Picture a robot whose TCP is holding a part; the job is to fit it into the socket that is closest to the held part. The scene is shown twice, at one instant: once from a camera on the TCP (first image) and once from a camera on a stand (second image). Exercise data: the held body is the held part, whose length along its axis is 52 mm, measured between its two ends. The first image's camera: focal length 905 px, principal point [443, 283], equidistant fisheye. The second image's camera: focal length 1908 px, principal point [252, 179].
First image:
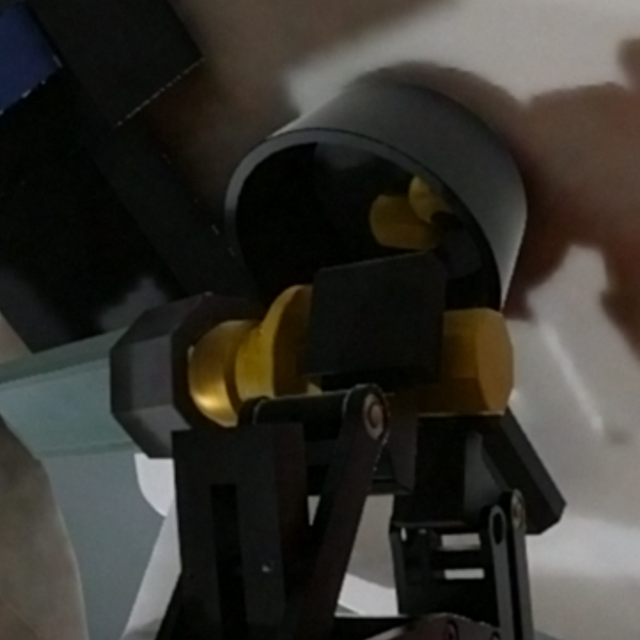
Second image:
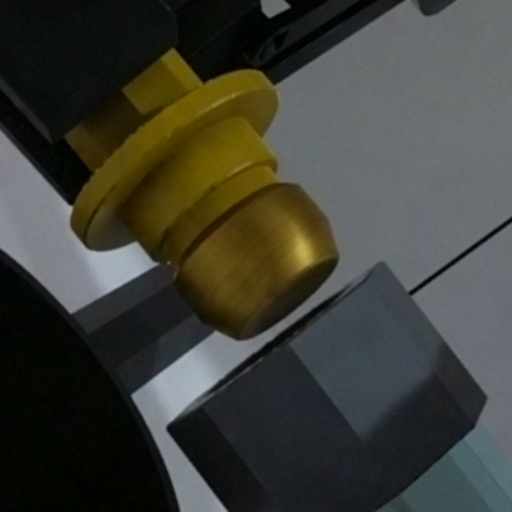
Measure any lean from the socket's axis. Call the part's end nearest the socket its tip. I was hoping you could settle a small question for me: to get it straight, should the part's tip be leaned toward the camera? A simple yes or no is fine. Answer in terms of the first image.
No
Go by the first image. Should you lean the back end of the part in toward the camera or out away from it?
toward
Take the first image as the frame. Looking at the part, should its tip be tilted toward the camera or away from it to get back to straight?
away
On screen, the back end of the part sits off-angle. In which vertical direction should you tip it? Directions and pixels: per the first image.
Up
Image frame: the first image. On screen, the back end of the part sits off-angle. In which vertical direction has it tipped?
Down
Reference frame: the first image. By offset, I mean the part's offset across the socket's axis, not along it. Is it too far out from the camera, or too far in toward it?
Too far in toward the camera, 7.3 mm.
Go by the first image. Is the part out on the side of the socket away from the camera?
No
